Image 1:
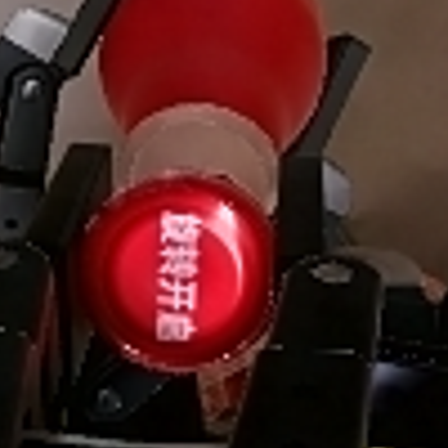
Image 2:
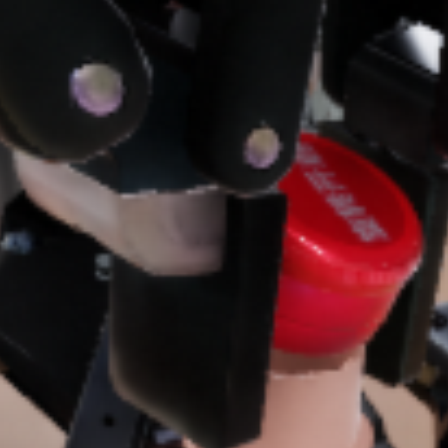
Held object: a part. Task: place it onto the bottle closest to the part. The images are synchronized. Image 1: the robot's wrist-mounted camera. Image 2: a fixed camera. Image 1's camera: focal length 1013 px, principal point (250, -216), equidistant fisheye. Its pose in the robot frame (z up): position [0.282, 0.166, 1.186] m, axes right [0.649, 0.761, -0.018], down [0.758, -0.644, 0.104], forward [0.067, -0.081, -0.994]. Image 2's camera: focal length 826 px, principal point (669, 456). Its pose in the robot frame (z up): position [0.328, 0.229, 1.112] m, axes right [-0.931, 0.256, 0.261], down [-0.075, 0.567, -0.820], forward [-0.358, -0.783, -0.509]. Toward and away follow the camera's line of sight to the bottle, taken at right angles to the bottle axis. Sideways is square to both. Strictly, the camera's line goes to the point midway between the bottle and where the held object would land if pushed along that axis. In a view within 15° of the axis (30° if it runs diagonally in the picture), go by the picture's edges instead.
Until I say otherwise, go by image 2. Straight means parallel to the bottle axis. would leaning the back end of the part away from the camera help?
yes
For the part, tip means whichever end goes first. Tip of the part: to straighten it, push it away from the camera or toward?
Toward
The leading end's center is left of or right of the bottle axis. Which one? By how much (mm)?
0 mm
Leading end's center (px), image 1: (187, 260)
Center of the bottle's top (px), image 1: (192, 231)
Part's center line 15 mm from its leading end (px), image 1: (179, 273)
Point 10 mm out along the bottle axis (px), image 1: (187, 264)
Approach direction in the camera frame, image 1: [0.02, -0.10, 0.99]
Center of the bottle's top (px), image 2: (284, 338)
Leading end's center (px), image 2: (286, 285)
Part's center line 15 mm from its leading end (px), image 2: (324, 214)
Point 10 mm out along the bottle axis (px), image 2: (285, 279)
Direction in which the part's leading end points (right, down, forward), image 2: [-0.62, 0.55, 0.57]
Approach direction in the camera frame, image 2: [-0.26, 0.82, 0.51]
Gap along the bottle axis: 9 mm
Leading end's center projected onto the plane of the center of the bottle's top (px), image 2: (285, 338)
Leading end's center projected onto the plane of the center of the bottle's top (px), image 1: (191, 230)
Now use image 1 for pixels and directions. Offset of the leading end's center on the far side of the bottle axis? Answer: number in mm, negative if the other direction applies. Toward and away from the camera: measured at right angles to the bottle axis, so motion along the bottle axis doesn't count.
0
